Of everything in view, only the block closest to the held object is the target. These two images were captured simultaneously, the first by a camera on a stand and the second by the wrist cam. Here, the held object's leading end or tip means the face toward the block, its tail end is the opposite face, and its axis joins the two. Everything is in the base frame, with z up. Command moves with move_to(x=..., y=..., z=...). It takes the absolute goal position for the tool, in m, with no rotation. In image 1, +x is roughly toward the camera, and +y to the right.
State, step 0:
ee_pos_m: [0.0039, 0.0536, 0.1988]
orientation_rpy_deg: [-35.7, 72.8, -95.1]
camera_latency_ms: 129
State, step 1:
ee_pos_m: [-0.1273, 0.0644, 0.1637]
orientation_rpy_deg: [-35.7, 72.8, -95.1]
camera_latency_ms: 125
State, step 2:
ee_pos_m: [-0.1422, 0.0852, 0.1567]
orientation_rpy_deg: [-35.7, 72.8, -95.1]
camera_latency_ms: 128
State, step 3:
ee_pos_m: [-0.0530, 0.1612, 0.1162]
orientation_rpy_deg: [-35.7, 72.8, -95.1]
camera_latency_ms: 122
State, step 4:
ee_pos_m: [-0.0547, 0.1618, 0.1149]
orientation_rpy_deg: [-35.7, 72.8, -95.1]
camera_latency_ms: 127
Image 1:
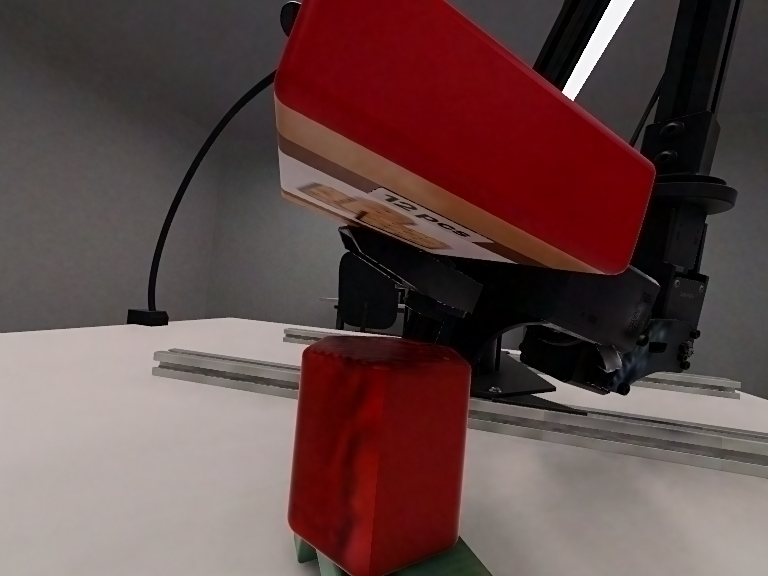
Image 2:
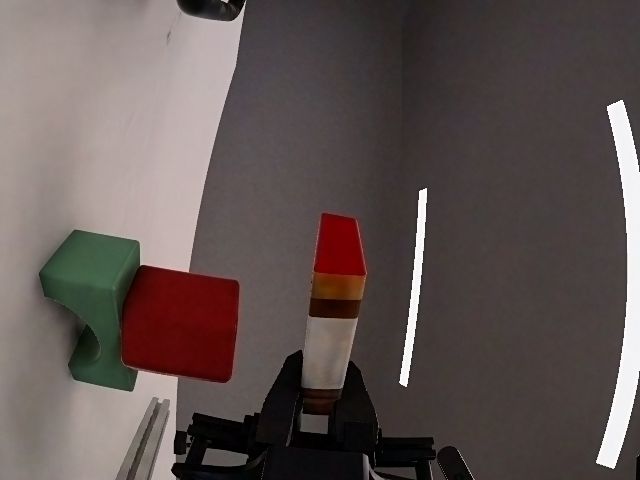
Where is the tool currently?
[-0.0547, 0.1618, 0.1149]

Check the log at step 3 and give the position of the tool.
[-0.0530, 0.1612, 0.1162]

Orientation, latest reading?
[-35.7, 72.8, -95.1]

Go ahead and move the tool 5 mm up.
move_to(x=-0.0547, y=0.1618, z=0.1199)
